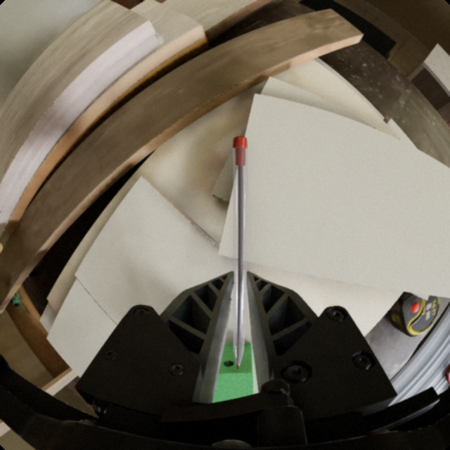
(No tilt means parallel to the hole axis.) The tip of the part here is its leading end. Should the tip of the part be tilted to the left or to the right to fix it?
The tip should be tilted to the right.

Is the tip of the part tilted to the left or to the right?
The tip is tilted to the left.

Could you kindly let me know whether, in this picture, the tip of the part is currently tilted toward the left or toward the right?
The tip is tilted toward the left.

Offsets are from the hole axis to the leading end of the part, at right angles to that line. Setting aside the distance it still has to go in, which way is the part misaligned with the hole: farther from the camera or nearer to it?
Nearer

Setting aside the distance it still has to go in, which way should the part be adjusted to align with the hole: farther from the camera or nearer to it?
Farther

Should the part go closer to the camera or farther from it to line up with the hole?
Farther

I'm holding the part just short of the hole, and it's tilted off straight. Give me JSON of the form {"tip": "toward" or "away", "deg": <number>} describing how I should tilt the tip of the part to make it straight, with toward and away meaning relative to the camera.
{"tip": "toward", "deg": 12}

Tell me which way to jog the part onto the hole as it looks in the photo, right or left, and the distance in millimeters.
Left, 6.3 millimeters

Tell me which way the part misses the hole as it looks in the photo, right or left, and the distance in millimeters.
Right, 6.3 millimeters

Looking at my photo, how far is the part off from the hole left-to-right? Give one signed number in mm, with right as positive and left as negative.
+6.3 mm
